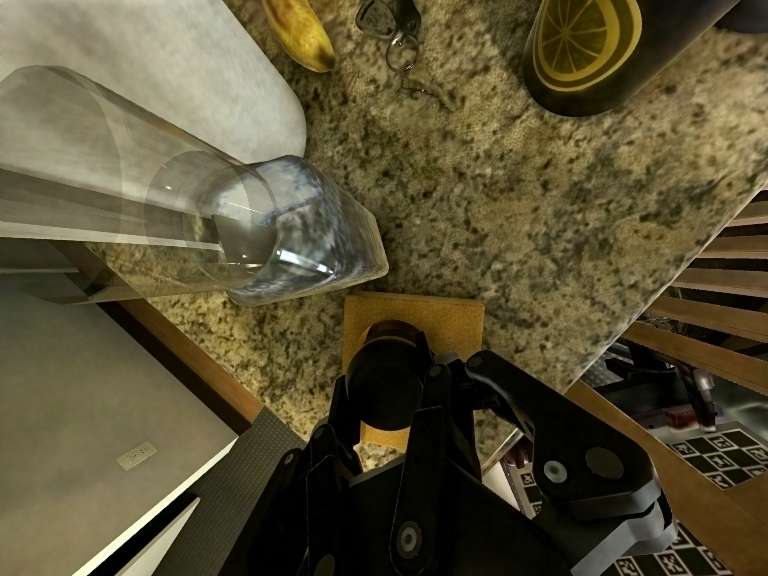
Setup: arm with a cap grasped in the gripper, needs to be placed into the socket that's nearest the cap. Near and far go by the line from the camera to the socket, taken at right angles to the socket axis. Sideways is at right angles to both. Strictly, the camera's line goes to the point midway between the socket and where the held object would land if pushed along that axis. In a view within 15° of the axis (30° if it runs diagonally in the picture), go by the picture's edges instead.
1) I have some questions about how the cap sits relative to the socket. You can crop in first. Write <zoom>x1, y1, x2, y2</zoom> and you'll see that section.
<zoom>310, 300, 440, 430</zoom>
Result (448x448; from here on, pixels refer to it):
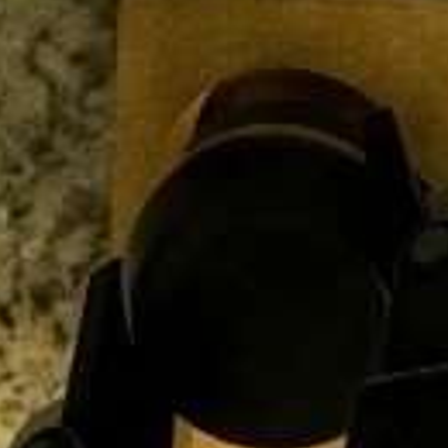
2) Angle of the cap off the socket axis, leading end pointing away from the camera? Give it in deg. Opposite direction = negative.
-1
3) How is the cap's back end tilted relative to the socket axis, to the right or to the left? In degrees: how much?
right, 9°
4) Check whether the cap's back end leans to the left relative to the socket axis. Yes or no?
no
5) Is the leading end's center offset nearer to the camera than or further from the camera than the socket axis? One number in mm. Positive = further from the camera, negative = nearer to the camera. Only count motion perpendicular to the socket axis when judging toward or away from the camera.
+0.2
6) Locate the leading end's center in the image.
(281, 209)
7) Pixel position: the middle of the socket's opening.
(285, 201)
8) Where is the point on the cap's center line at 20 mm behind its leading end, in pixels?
(276, 259)
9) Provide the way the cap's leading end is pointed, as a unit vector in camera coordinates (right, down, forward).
[0.08, -0.16, 0.98]
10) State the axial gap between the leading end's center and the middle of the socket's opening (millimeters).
4.1 mm
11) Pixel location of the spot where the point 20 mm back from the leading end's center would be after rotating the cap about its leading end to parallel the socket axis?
(261, 249)
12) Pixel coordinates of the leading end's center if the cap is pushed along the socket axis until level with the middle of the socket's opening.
(285, 202)
